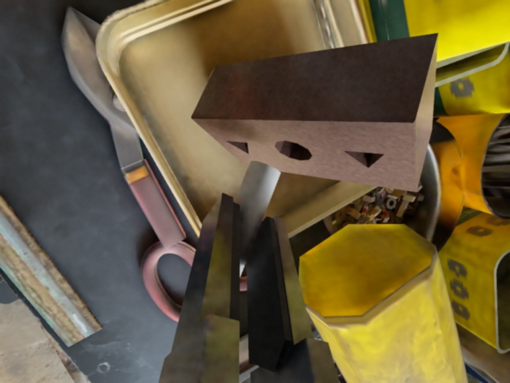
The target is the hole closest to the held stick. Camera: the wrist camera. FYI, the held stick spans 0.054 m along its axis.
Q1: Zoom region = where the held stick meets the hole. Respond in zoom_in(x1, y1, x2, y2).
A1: zoom_in(220, 90, 380, 250)
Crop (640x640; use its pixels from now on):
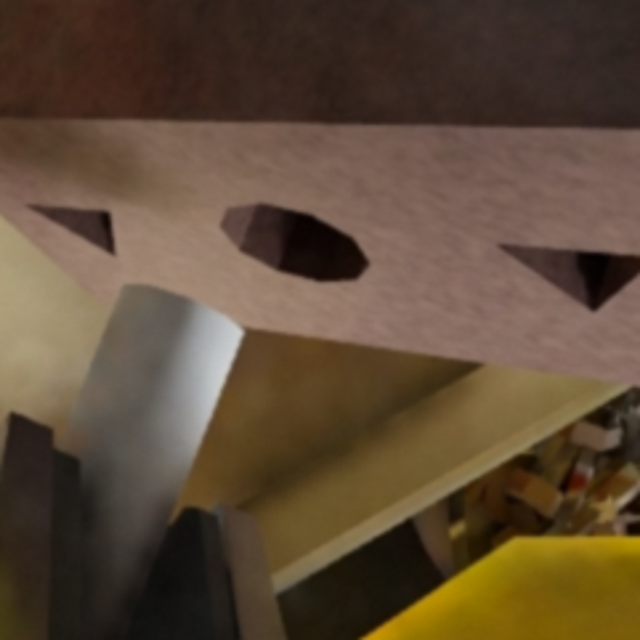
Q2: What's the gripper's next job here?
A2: Swing the held stick's rear end 5° nearer to the camera, pivoting on its leading end. Move the held stick 7.5 mm to the right and 1.2 mm further from the camera. Then push it straight in.
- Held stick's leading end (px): (182, 312)
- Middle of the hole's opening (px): (293, 244)
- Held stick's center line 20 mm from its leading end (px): (101, 513)
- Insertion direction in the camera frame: [0.36, -0.91, 0.22]
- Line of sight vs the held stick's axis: 77°
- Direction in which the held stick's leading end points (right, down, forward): [0.37, -0.92, 0.13]
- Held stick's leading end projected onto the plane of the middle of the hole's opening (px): (221, 212)
